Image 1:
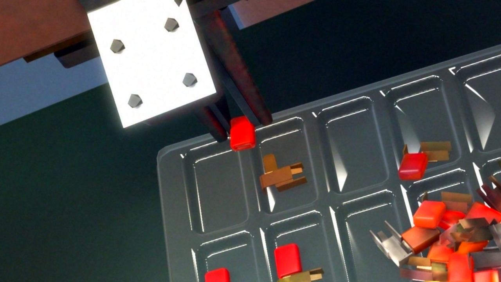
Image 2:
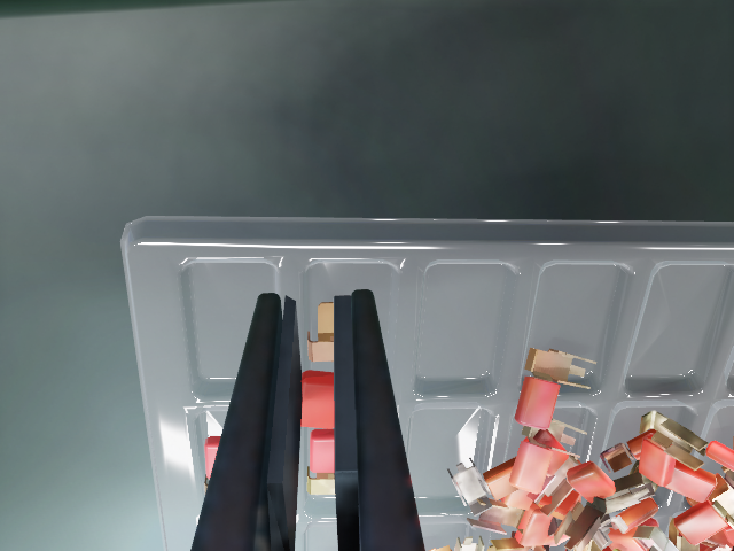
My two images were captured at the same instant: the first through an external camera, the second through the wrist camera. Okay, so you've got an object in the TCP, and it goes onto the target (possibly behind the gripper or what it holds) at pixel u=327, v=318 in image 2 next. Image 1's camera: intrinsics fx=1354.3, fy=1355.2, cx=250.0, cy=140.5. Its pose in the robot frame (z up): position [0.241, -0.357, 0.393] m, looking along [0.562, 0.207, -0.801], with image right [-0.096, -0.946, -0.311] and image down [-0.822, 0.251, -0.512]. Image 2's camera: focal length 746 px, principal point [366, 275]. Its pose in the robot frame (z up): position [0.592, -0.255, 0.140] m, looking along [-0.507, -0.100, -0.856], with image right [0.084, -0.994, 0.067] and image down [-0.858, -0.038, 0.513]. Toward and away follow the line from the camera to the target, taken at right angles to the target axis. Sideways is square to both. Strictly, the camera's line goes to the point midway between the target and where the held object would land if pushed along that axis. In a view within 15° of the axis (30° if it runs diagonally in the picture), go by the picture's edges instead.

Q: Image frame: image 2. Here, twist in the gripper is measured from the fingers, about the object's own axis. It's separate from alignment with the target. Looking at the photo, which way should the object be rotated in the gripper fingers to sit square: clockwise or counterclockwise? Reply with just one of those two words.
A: counterclockwise
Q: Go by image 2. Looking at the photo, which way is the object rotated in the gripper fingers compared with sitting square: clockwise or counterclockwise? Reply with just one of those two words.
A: clockwise
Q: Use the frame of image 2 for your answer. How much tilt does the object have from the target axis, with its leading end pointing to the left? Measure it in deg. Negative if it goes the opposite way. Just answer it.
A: -1
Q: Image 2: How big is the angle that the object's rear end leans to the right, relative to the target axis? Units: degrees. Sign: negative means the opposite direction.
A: -1
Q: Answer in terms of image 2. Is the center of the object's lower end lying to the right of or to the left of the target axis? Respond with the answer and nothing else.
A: left
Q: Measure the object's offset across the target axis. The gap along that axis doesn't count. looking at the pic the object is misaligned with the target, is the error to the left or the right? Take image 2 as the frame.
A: to the left
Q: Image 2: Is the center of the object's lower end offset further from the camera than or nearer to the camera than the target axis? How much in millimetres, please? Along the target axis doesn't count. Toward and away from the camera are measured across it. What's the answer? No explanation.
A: 1.5 mm further
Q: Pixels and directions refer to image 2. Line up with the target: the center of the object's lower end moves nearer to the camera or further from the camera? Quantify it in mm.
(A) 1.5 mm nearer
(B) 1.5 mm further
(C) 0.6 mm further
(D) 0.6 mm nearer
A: A
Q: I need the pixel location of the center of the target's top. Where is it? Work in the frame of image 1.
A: [270, 163]
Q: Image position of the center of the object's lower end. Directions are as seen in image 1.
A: [244, 135]
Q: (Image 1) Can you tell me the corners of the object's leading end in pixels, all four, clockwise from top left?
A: [233, 124], [255, 119], [256, 147], [234, 152]
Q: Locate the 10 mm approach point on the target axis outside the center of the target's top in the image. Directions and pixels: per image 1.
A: [261, 149]
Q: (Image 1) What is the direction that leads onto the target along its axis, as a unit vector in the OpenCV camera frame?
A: [0.31, 0.51, 0.80]
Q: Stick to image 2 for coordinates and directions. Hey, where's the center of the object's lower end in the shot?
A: [319, 390]
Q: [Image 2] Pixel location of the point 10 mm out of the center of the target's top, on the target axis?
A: [328, 345]
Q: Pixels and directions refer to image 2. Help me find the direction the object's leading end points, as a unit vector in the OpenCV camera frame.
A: [-0.04, -0.53, 0.85]
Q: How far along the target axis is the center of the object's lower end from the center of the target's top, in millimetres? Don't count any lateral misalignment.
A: 22.5 mm
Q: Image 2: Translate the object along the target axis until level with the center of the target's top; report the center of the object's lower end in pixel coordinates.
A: [318, 324]
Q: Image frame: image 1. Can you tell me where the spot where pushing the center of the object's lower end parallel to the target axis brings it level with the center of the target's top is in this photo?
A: [265, 168]
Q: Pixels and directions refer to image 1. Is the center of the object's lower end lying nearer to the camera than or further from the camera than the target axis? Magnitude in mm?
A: 0.9 mm nearer
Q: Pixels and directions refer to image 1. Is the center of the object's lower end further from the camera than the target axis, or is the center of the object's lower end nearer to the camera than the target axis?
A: nearer
